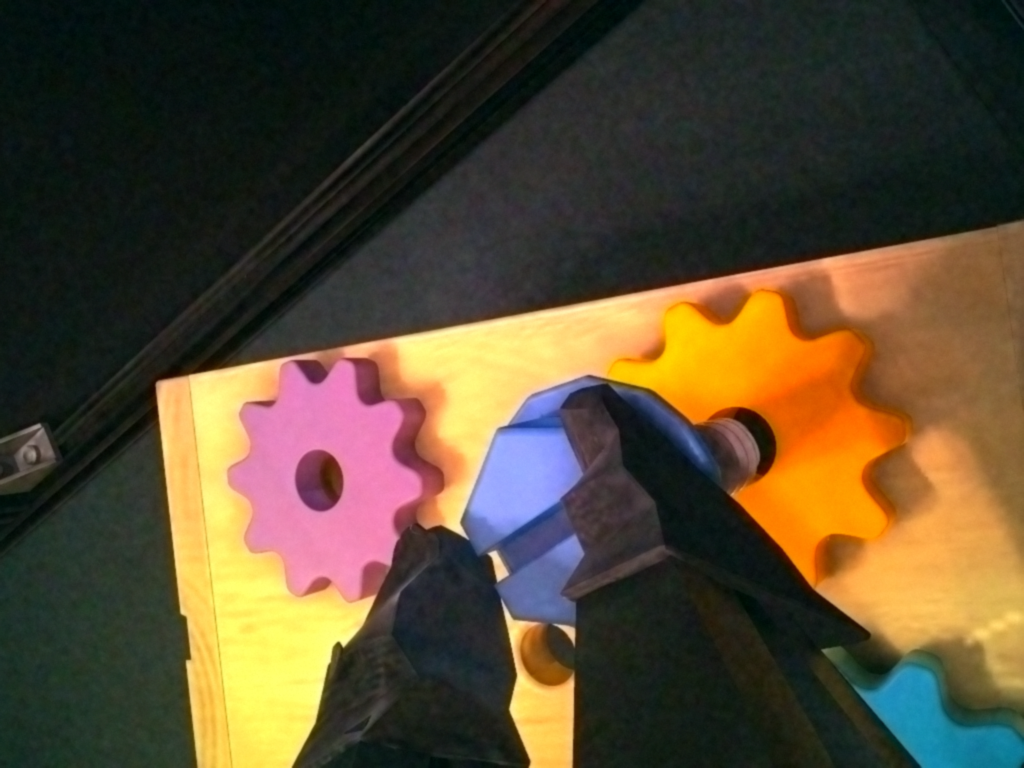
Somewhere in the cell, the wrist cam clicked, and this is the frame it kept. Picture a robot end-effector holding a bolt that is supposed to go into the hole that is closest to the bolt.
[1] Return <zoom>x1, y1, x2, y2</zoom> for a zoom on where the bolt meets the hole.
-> <zoom>680, 340, 830, 490</zoom>
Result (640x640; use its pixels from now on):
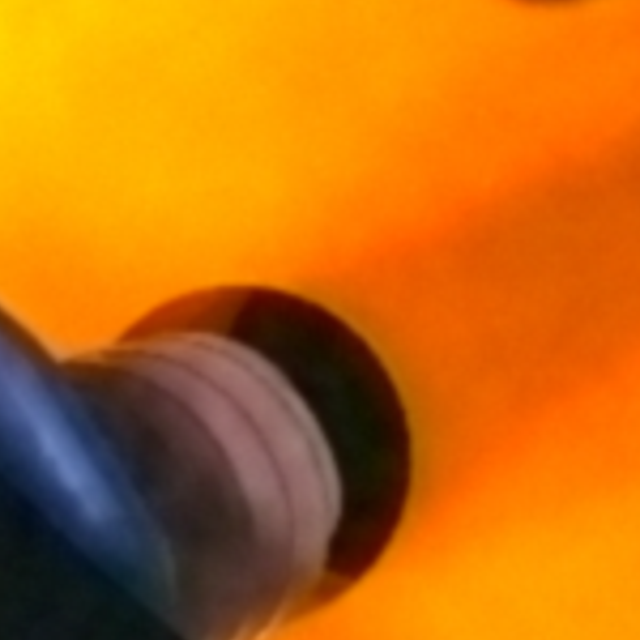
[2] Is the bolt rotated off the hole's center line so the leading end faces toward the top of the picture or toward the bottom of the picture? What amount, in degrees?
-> 3 deg up
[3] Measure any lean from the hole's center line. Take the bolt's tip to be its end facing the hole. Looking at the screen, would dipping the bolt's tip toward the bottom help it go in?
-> Yes
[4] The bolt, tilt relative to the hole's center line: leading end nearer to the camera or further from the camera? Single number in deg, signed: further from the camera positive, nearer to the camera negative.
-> -5
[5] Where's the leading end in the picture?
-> (210, 465)
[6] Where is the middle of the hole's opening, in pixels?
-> (240, 453)
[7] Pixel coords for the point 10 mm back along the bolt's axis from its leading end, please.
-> (115, 504)
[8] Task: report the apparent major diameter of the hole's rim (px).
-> 342
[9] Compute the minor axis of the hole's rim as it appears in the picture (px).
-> 324
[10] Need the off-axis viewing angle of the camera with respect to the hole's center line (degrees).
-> 17
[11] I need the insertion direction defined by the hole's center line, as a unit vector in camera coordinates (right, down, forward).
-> [0.49, -0.03, 0.87]
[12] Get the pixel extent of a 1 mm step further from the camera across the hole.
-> 24.3
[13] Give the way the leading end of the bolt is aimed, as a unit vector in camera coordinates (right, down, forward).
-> [0.54, -0.09, 0.84]
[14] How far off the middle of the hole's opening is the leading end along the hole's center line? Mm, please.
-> 3.6 mm
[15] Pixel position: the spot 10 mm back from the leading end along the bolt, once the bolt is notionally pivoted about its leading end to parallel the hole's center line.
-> (131, 487)
